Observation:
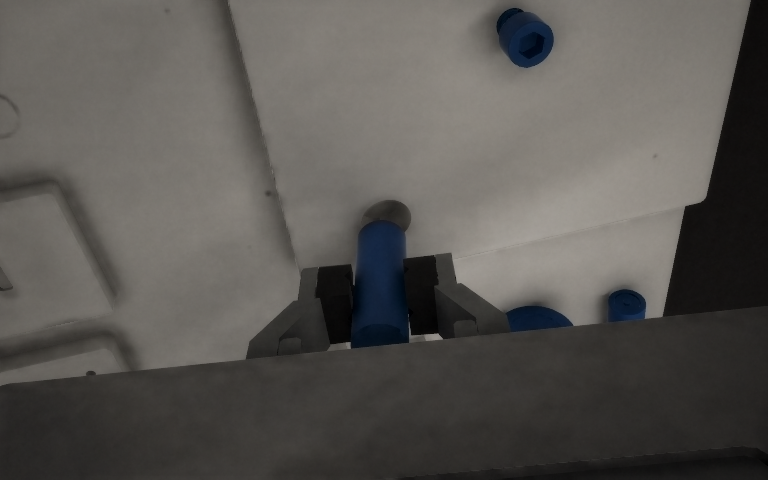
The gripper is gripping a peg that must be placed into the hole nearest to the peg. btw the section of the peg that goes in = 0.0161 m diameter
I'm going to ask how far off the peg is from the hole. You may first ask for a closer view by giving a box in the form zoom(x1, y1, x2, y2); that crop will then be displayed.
zoom(270, 150, 500, 380)
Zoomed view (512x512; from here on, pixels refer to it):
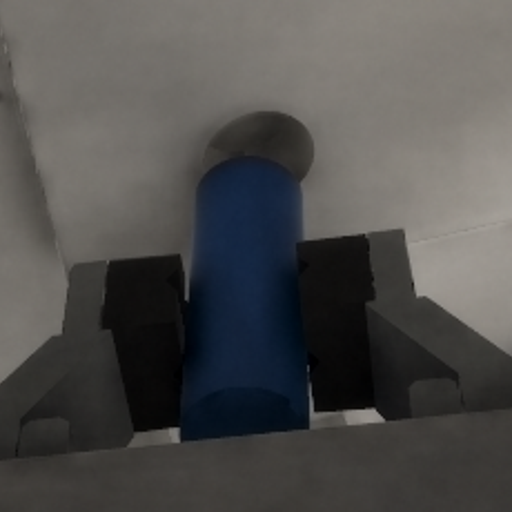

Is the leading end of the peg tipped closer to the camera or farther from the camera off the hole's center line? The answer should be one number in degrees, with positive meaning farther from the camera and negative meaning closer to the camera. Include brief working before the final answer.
If it were straight, the peg would be seen about 40° from end-on
It's seen about 35° from end-on
Its tail end leans 40 - 35 = 5° closer to the camera, so its leading end points farther from the camera
Answer: 5

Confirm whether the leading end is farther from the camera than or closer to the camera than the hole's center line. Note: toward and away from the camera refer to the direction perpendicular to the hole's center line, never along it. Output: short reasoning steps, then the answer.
Leading end at (249, 198), hole at (259, 159)
Gap along the axis ≈ 3.5 mm
Pushed straight in, it lands at (244, 184)
Its miss has a component of 19.6 px farther from the camera
Scale that way ≈ 5.22 px/mm
Offset = 19.6 / 5.22 = 3.8 mm
Answer: farther

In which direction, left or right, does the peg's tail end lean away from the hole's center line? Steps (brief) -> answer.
Leading end at (249, 198)
30 mm back along its center line: (247, 329)
If it were straight, that would be at (295, 334)
The difference has a component of 43.7 px left
At about 7.51 px/mm, that's 43.7 / 7.51 = 5.8 mm
Its tail end leans asin(5.8 / 30) = 11° that way, so its leading end points right
Answer: left

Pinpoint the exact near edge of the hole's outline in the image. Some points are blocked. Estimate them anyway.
(244, 115)

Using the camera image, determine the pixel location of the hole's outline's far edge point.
(273, 200)
